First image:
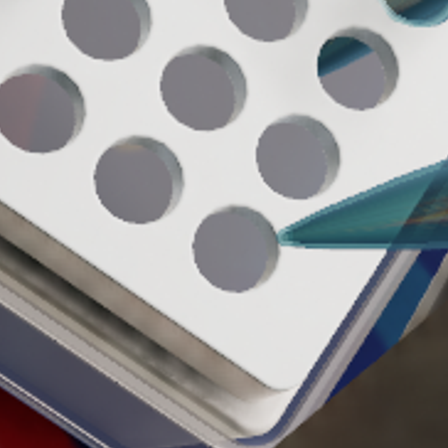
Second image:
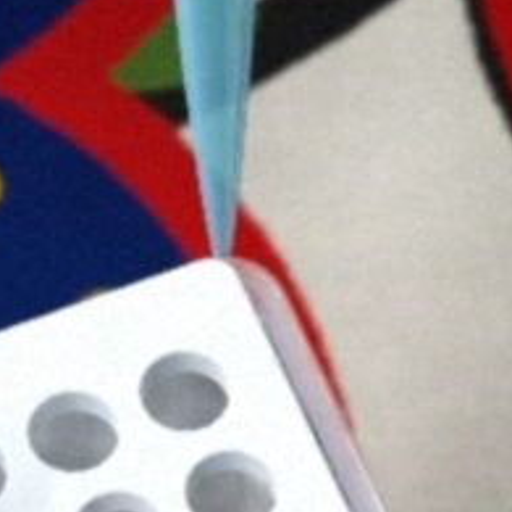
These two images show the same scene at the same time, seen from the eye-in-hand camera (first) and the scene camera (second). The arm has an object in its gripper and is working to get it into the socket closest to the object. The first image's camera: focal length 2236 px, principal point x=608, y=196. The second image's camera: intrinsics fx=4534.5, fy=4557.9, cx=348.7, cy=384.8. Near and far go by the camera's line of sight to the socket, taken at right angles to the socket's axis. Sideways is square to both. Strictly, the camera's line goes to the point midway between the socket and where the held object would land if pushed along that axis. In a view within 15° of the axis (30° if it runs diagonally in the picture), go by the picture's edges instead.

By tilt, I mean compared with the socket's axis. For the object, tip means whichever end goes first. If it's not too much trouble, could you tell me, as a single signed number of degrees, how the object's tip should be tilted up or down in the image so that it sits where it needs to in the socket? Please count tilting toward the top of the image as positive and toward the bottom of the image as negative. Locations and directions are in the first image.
-6°

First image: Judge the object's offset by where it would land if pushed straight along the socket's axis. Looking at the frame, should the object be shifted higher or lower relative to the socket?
Higher

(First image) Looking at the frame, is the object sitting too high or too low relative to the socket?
Too low

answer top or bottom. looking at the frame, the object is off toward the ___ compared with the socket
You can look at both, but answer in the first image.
bottom

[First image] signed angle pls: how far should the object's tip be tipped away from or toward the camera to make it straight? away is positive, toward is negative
+2°

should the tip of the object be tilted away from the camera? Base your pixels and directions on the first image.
yes

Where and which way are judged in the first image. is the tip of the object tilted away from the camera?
no

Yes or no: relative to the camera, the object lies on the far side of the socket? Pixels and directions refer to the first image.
No

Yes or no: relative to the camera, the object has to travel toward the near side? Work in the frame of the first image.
No
